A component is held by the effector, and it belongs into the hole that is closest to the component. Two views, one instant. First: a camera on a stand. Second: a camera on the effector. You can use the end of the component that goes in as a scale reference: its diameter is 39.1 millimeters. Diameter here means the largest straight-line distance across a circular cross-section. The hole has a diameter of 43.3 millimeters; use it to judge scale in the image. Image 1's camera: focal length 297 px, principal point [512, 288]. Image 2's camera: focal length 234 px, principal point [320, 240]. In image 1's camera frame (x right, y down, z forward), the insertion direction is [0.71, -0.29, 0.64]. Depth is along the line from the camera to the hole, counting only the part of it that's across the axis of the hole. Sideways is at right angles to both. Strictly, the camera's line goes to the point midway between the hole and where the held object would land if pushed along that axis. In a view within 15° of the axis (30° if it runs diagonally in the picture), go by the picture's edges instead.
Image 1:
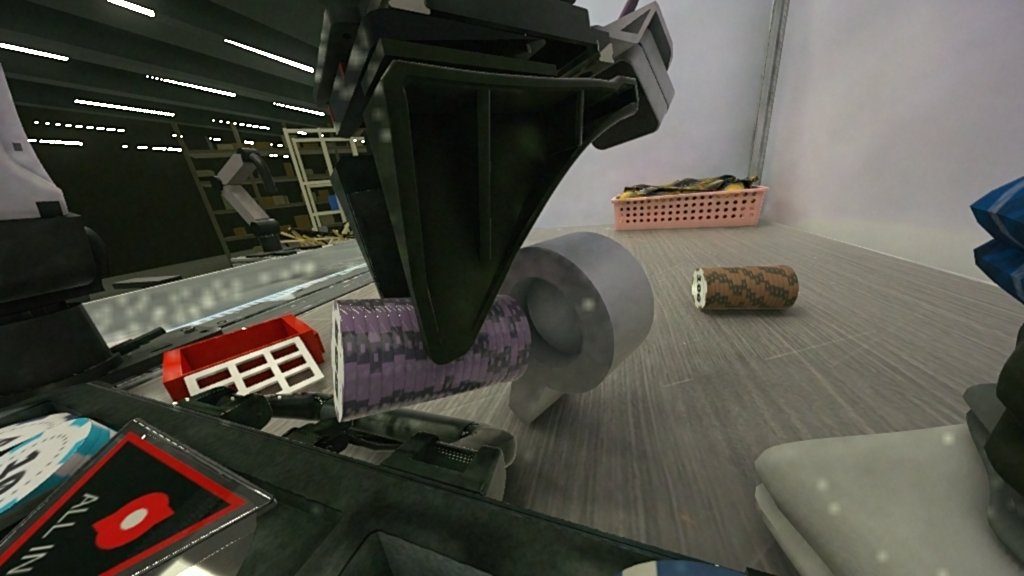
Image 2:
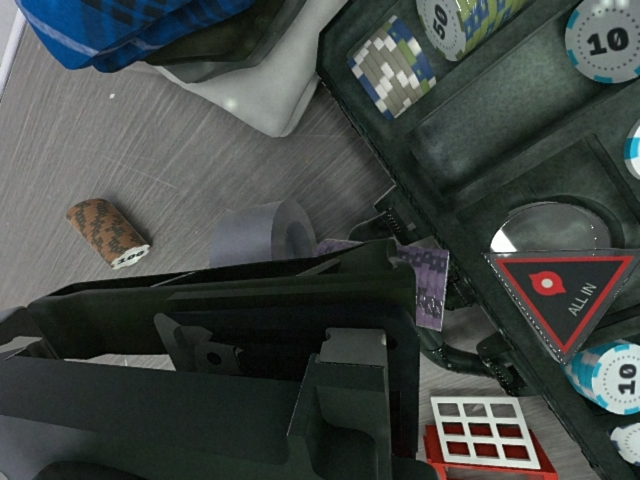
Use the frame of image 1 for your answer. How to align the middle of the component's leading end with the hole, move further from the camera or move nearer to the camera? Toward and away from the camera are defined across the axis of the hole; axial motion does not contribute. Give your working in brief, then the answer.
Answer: Image 1: leading end at [504, 337], hole at [541, 323]
Image 2: leading end at [325, 269], hole at [300, 255]
Let g be the gap along the axis, d the offset away from image 1's camera, and s the offset downward in image 1
s ≈ -2.6 mm
In image 1 it looks 17.8 mm out along the axis: 0.75 g + 0.67 d + 0.01 s = 17.8
In image 2 it looks 10.6 mm across the axis (down is positive): 0.64 d - 0.77 s = 10.6
Solving: g = 11.8 mm, d = 13.4 mm
=> nearer

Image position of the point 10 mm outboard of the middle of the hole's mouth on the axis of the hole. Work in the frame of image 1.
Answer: [526, 331]

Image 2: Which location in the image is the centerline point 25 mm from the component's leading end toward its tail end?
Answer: [363, 275]

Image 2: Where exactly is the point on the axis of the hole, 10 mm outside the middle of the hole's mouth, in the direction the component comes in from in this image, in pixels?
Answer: [316, 253]

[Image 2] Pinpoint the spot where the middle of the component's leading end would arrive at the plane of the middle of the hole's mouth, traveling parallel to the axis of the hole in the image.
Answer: [308, 271]

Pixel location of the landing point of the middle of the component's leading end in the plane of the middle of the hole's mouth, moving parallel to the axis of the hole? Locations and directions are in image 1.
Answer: [522, 327]

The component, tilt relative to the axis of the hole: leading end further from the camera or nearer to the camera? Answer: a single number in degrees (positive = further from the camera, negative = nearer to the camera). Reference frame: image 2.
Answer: 12

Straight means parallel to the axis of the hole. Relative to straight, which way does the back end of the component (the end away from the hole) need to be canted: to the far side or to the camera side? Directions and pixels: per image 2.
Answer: Far side

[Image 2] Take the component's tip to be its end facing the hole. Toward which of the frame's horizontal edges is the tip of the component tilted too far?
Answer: Toward the top edge

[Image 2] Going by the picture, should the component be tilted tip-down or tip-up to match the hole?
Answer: tip-down
